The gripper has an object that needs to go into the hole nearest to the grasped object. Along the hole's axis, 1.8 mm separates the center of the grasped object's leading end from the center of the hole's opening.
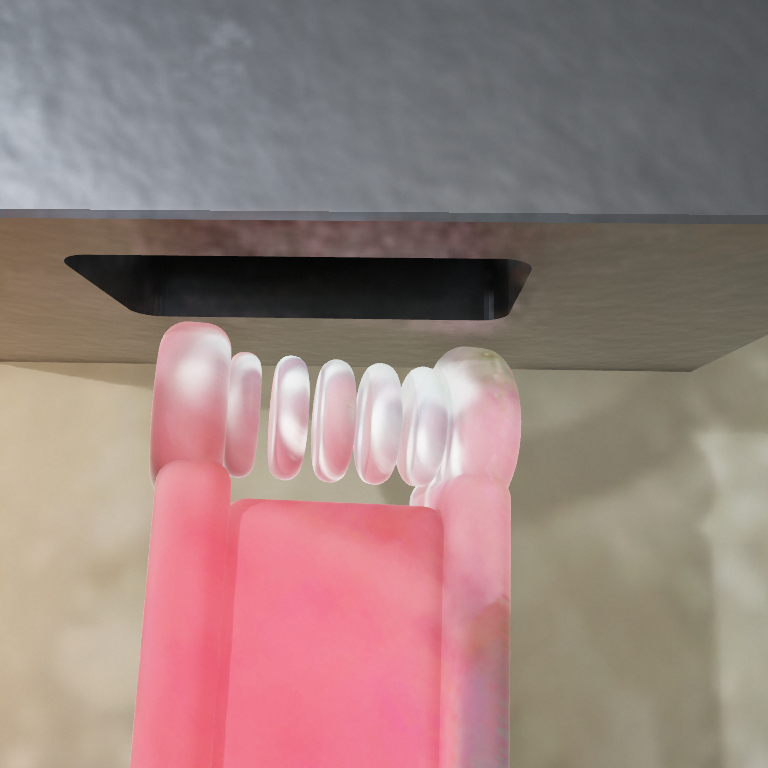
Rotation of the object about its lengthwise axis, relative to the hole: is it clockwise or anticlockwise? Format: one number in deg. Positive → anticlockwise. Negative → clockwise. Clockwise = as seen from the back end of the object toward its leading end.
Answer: -15
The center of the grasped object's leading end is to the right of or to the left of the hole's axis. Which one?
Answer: right
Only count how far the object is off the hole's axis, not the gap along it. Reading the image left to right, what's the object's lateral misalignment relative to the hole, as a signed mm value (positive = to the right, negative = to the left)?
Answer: +3.6 mm
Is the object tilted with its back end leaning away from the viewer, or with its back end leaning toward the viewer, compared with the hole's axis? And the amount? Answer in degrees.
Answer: toward, 2°
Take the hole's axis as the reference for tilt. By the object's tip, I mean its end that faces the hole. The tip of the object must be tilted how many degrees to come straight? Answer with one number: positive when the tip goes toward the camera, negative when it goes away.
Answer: +2°
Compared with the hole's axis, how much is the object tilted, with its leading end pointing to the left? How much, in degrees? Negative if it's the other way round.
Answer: -1
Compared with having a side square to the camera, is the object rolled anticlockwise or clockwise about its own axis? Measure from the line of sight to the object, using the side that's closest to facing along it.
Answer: clockwise
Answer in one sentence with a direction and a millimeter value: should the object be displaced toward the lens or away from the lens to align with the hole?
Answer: It should be displaced 14.2 mm toward the lens.
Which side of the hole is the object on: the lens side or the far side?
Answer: the far side
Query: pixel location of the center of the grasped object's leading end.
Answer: [338, 337]
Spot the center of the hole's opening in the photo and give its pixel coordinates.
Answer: [308, 291]
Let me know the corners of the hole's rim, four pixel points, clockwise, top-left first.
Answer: [51, 254], [537, 259], [505, 320], [138, 316]
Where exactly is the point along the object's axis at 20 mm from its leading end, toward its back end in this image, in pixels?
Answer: [330, 499]
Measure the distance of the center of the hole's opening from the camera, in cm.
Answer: 8.5 cm
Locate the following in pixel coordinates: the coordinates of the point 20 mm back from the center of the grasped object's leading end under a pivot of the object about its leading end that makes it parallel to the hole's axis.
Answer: [333, 499]
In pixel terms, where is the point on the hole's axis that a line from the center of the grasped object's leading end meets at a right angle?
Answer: [307, 308]
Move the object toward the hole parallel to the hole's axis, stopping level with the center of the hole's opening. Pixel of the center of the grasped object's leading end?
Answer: [338, 323]
